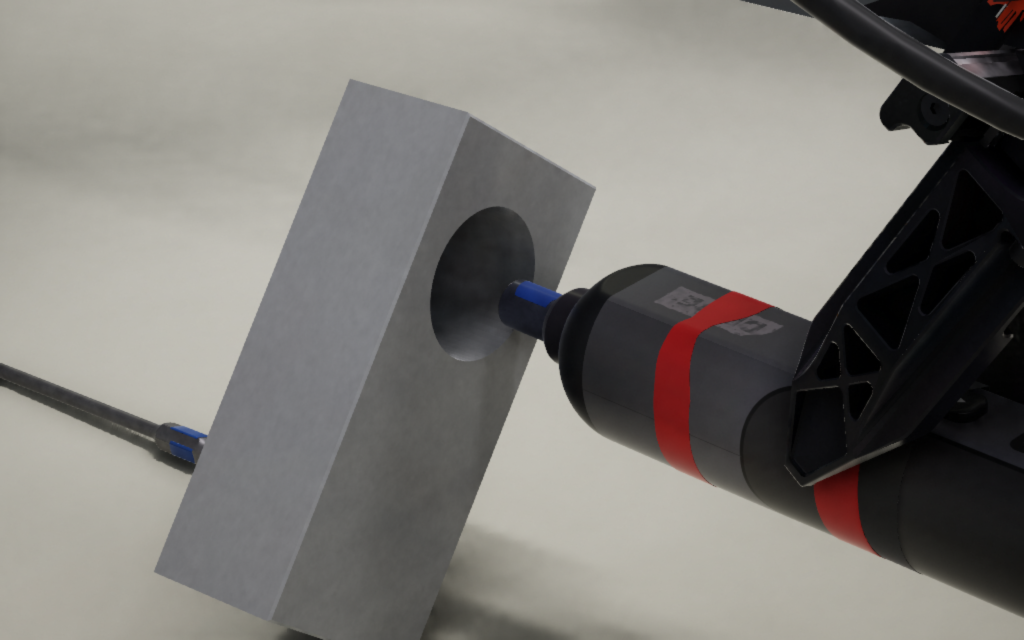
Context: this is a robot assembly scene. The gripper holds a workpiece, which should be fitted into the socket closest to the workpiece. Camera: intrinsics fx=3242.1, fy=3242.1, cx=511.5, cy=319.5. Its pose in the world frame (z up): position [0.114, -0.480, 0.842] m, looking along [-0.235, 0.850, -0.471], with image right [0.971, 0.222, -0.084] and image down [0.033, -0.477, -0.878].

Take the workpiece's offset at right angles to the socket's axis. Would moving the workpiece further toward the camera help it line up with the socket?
Yes

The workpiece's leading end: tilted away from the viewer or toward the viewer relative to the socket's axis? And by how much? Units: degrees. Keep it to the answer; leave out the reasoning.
4° away

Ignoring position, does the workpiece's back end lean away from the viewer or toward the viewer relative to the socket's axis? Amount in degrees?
4° toward

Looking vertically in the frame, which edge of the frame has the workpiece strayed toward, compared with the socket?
The bottom edge

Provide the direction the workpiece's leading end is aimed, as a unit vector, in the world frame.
[-0.84, 0.54, 0.00]

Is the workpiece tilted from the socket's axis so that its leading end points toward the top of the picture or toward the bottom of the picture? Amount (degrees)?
3° up

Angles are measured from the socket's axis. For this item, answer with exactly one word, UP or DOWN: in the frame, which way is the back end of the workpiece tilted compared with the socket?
DOWN

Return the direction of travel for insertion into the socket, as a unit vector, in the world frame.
[-0.89, 0.46, 0.00]

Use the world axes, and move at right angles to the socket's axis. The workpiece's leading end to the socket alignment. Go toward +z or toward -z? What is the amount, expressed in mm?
6.8 mm +z
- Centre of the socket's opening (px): (483, 284)
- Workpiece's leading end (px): (515, 302)
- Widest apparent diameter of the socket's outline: 159 px
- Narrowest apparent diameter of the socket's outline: 97 px
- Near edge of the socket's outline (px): (435, 268)
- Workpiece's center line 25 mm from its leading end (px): (601, 338)
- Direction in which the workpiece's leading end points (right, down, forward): [-0.70, -0.29, 0.65]
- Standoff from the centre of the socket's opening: 2.0 mm
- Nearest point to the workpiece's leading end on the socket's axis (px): (490, 286)
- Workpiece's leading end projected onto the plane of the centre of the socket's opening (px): (507, 300)
